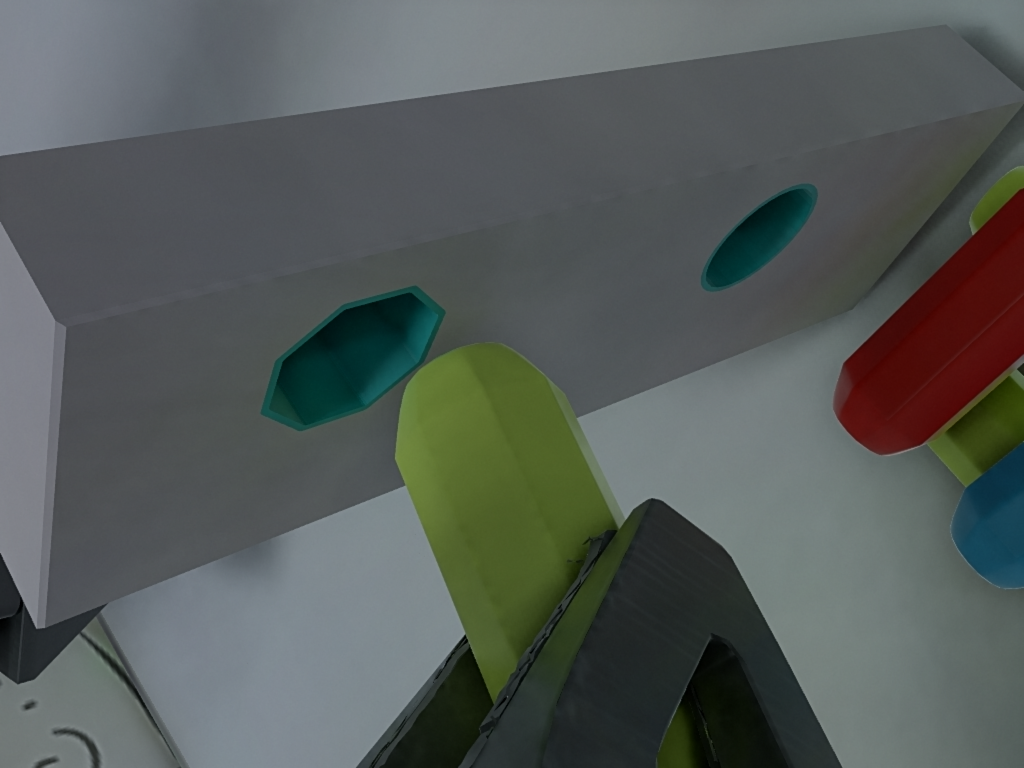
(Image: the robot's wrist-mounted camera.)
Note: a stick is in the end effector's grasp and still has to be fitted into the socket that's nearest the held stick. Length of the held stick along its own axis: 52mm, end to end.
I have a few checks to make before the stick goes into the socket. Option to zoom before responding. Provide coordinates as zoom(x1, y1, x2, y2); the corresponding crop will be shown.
zoom(170, 90, 710, 630)
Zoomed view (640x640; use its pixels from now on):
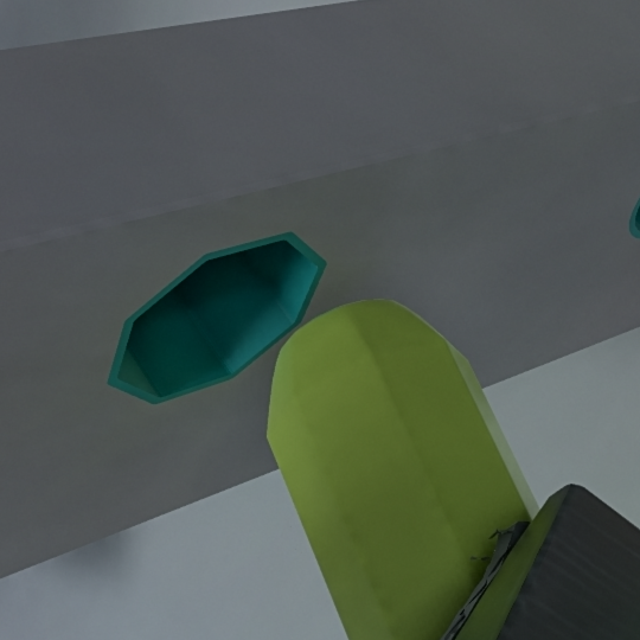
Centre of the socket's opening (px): (220, 321)
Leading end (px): (341, 335)
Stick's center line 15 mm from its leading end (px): (403, 475)
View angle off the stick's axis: 66 deg
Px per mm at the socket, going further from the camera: 5.3
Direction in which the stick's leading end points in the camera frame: [-0.39, -0.84, 0.38]
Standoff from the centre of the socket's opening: 4.9 mm
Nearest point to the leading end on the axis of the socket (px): (247, 362)
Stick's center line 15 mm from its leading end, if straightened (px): (431, 458)
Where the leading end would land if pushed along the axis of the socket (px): (313, 298)

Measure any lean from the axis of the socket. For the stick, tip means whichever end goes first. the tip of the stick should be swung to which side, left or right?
left

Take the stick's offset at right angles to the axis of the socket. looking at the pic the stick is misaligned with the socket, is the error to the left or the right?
to the right

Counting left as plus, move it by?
8.3 mm

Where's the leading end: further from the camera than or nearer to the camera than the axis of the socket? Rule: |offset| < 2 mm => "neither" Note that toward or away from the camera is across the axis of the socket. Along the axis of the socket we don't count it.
Further

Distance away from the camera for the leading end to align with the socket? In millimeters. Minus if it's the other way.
-6.9
